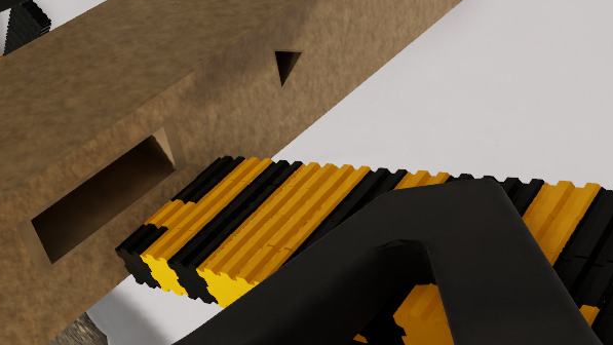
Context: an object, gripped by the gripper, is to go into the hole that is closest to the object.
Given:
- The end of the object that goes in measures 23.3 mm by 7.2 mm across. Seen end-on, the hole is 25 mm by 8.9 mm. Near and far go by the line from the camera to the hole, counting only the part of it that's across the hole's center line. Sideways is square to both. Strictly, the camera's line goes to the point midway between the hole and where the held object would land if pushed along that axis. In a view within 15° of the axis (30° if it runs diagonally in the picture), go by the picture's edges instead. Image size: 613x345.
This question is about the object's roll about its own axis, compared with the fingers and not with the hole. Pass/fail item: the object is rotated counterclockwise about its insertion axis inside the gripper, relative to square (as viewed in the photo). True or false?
True
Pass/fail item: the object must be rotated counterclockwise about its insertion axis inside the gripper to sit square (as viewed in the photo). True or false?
False
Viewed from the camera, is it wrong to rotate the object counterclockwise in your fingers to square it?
Yes
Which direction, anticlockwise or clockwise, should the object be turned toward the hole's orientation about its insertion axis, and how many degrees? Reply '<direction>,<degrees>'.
clockwise,1.6
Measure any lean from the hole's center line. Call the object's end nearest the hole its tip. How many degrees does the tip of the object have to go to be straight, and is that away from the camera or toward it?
12.4°, toward the camera
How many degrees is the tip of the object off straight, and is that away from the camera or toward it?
12.4°, away from the camera
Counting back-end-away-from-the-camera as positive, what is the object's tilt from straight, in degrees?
-12.4 degrees
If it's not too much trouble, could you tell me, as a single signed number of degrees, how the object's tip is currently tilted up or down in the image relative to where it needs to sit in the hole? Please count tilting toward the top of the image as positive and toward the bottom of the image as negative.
-10.7°
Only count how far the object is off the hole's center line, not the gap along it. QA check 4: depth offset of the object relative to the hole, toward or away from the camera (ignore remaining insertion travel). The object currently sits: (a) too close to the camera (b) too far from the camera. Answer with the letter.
b
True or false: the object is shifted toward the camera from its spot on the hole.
False
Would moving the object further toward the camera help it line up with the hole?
Yes
